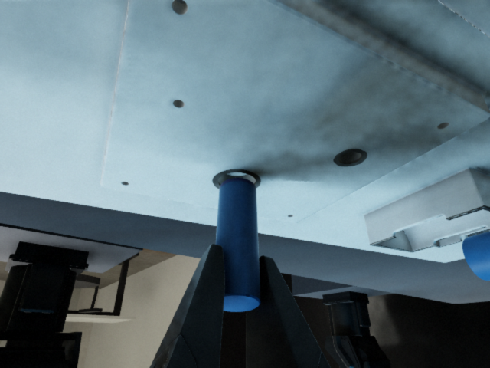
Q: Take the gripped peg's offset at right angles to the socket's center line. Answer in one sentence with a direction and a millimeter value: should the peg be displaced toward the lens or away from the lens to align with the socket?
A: It should be displaced 2.8 mm away from the lens.
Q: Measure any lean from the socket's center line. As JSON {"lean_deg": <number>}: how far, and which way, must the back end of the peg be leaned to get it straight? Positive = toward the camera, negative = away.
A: {"lean_deg": -13}
